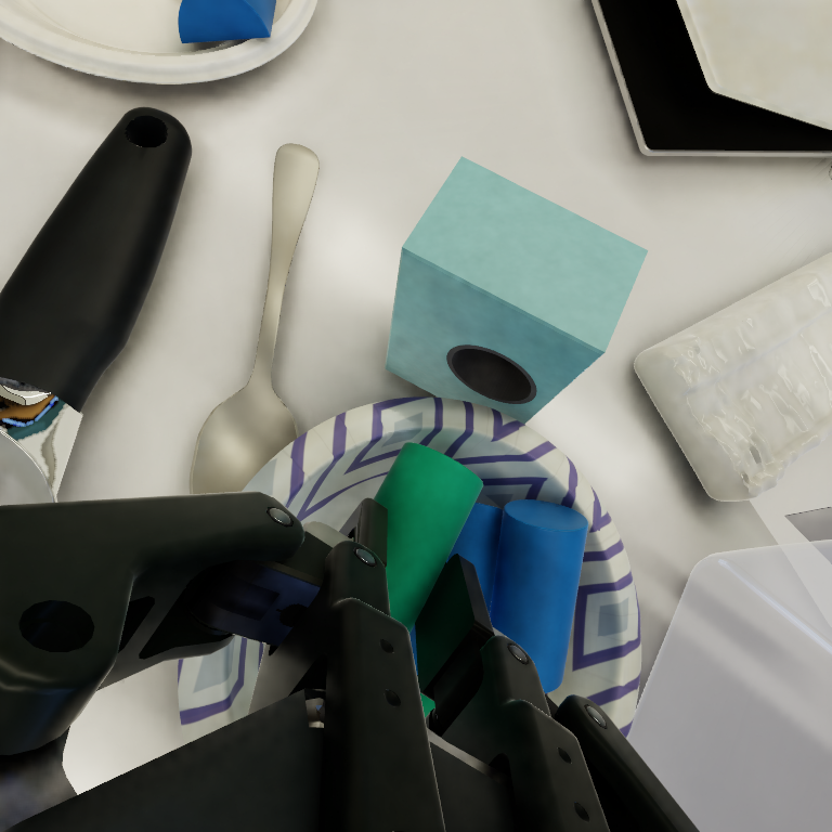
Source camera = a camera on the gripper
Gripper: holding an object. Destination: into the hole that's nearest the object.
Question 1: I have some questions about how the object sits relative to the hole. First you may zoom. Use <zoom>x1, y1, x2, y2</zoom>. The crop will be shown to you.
<zoom>270, 300, 610, 640</zoom>
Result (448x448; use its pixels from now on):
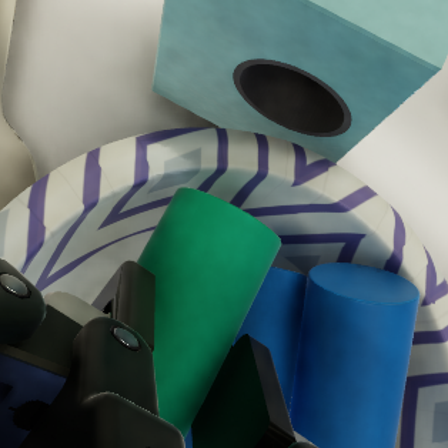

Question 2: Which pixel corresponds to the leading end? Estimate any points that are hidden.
(229, 216)

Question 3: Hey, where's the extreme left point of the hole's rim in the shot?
(240, 75)

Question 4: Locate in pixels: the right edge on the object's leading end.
(281, 244)

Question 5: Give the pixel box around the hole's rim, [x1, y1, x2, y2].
[239, 64, 344, 132]

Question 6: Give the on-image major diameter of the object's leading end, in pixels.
118 px

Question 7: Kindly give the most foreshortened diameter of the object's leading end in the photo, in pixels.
23 px

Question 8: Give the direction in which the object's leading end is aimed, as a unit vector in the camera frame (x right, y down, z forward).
[0.47, -0.85, 0.25]

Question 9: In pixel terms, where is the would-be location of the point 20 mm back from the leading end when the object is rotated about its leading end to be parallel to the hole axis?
(190, 290)

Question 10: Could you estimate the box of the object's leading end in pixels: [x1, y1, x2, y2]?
[177, 186, 282, 245]

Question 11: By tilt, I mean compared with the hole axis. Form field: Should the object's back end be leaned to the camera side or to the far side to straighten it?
The back end should be leaned 5° to the camera side.

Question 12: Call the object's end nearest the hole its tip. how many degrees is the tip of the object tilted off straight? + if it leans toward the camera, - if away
+5°

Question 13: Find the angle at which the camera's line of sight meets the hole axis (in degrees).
63 degrees

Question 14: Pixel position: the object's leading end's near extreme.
(234, 205)

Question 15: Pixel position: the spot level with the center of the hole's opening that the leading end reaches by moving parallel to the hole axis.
(288, 99)

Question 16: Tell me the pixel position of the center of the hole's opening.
(290, 100)
